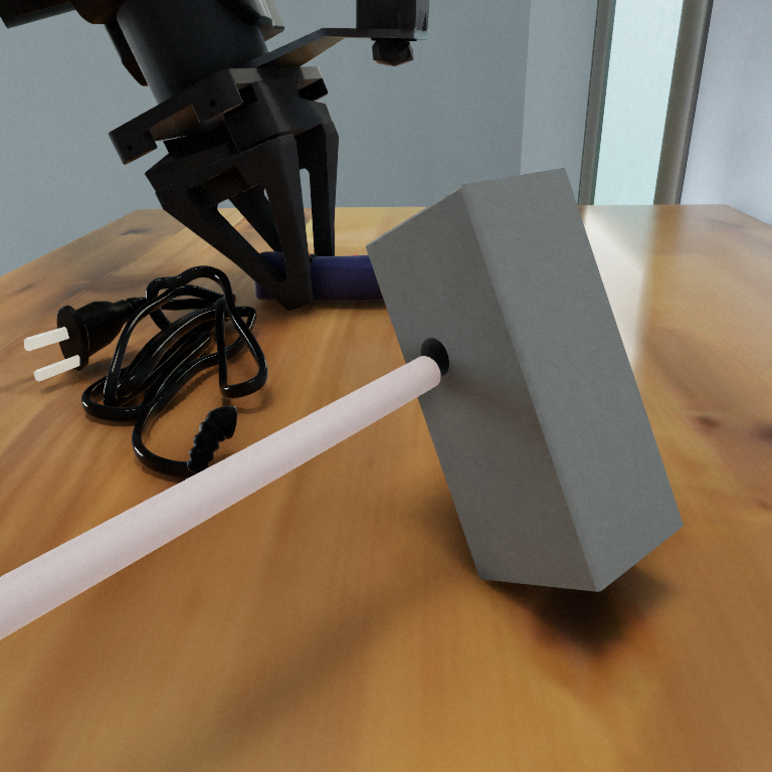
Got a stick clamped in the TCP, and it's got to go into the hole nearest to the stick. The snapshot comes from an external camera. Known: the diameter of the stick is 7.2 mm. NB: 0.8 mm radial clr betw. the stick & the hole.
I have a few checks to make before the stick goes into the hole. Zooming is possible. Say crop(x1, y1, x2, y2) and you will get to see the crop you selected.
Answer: crop(340, 290, 480, 430)
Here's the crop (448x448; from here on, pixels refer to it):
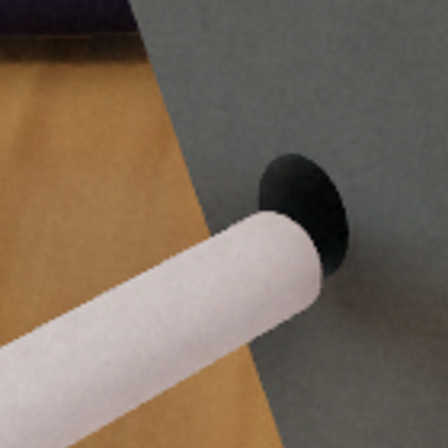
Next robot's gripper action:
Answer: Tilt the stick's back end 6° toward the top of the picture and 6° away from the viewer, pivoting on its leading end. Move the stick 2 mm toward the top of the picture. Then push it straight in.
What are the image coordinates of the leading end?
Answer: (283,259)
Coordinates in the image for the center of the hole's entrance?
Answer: (302,217)
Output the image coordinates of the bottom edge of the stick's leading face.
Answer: (305,307)
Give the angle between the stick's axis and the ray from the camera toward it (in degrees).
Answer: 46°
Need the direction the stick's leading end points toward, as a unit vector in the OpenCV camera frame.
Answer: [0.67, -0.36, 0.65]
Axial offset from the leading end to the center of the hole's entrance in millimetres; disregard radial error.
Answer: 2 mm
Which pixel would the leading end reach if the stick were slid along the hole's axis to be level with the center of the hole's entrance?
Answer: (308,250)
